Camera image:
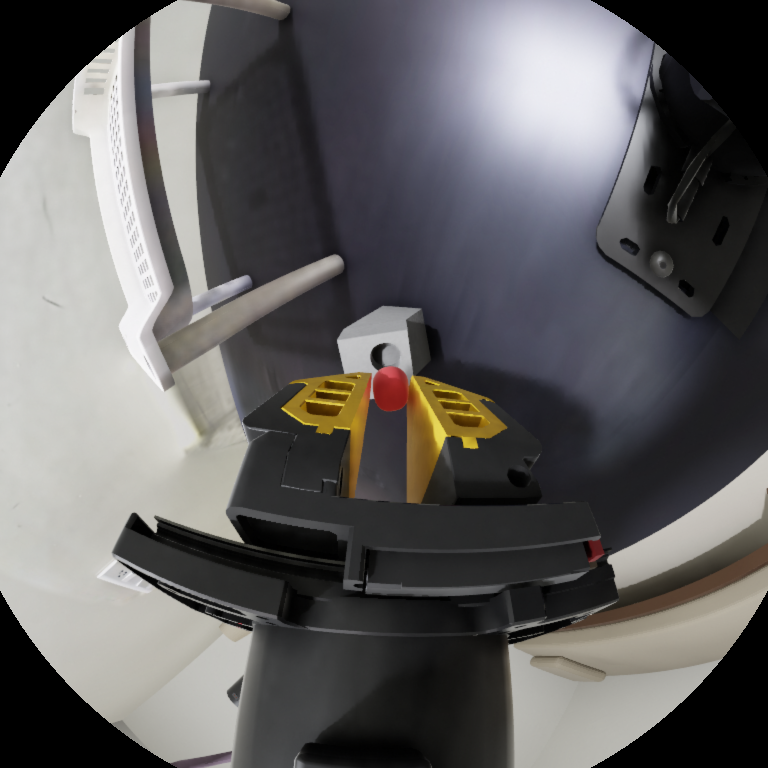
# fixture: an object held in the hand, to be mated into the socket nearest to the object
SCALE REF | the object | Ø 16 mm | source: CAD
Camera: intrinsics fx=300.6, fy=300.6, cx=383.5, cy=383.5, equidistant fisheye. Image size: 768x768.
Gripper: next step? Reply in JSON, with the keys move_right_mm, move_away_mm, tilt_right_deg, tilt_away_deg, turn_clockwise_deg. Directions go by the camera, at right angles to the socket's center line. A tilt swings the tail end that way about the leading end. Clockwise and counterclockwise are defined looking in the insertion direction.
{"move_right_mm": -3.0, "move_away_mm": 0.5, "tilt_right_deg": -1, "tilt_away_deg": 2, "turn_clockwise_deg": 0}
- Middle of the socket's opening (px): (385, 357)
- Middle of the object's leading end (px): (390, 382)
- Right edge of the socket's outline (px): (401, 358)
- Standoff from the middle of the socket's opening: 33.7 mm
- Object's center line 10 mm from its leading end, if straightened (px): (390, 392)
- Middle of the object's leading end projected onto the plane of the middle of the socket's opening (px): (391, 357)
